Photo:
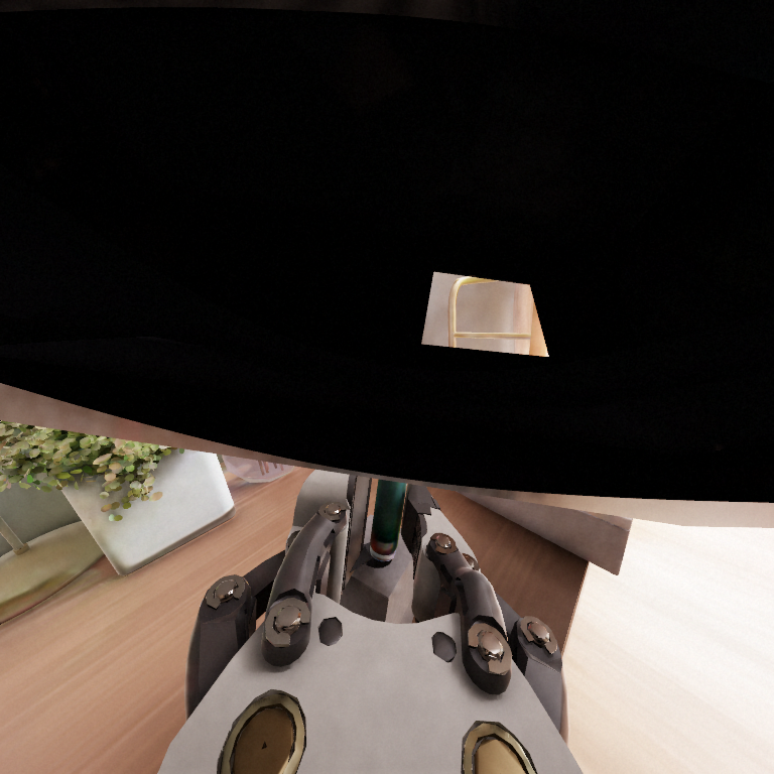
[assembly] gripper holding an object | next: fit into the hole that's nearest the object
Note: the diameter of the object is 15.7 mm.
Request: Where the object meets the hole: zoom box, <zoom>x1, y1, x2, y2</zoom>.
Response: <zoom>280, 440, 430, 590</zoom>
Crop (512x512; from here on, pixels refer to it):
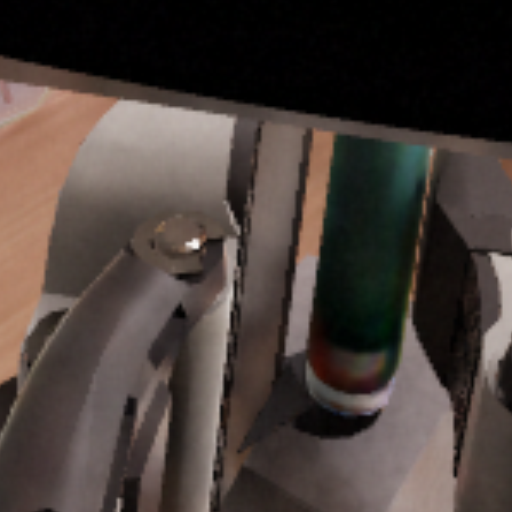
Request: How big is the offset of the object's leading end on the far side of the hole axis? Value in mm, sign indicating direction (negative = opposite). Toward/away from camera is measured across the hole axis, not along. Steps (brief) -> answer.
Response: Leading end at (349, 381), hole at (326, 391)
Gap along the axis ≈ 4.0 mm
Pushed straight in, it lands at (345, 404)
Its miss has a component of 9.6 px nearer to the camera
Scale that way ≈ 4.6 px/mm
Offset = 9.6 / 4.6 = 2.1 mm
=> -2.1
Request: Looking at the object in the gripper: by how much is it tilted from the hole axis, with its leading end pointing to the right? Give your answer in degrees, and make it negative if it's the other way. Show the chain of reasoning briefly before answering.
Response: Leading end at (349, 381)
30 mm back along its center line: (373, 209)
If it were straight, that would be at (374, 209)
The difference has a component of 1.0 px to the left
At about 6.29 px/mm, that's 1.0 / 6.29 = 0.2 mm
Its tail end leans asin(0.2 / 30) = 0° that way
=> 0
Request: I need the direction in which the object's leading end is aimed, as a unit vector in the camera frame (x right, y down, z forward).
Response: [-0.13, 0.98, 0.12]
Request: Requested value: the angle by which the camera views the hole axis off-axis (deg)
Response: 51°
